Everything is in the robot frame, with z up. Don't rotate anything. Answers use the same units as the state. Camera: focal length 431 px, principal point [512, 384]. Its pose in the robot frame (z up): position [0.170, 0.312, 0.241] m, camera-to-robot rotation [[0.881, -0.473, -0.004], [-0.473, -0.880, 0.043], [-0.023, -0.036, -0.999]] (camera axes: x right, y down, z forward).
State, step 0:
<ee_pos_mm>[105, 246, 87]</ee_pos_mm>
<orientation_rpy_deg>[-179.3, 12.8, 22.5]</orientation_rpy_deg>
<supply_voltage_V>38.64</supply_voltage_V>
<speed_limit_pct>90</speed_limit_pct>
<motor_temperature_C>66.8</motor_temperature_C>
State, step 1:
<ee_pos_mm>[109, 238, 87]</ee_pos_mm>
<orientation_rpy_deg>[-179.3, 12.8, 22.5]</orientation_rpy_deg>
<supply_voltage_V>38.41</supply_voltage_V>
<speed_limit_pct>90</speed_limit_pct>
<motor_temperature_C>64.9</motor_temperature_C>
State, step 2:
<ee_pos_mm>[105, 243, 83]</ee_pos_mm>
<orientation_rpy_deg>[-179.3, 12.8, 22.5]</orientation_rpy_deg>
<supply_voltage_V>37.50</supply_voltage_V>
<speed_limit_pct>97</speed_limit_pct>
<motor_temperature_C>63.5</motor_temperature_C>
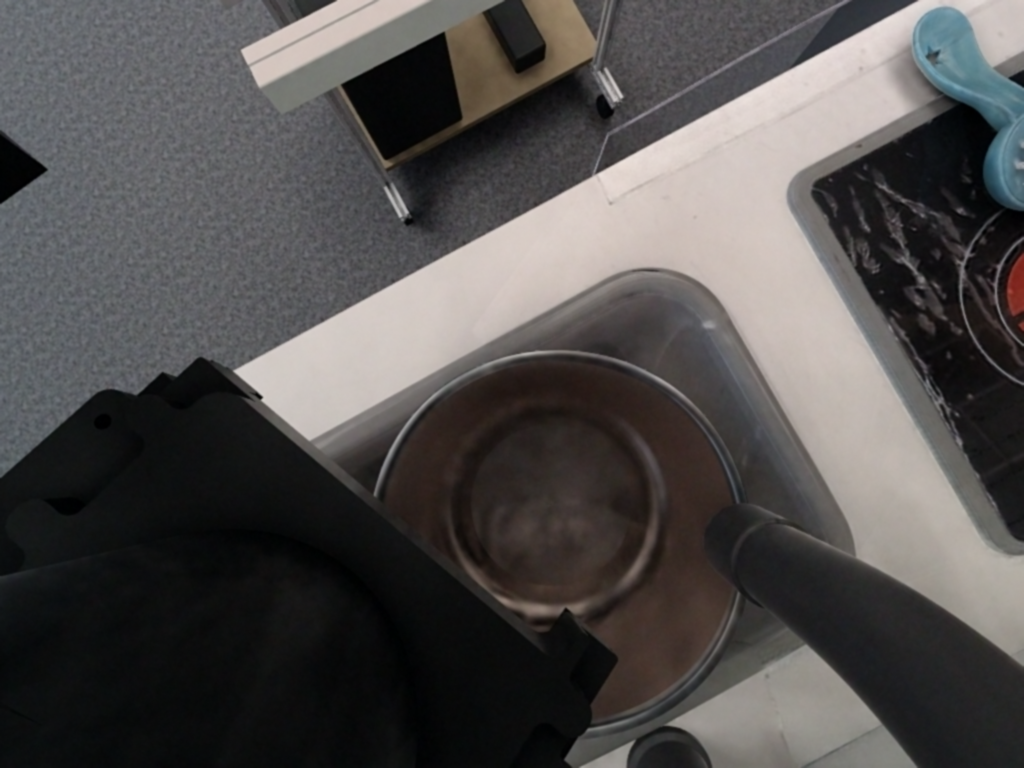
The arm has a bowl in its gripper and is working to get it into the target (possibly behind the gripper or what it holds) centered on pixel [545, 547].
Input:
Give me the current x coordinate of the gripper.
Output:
105 mm
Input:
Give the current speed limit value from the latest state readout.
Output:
97%
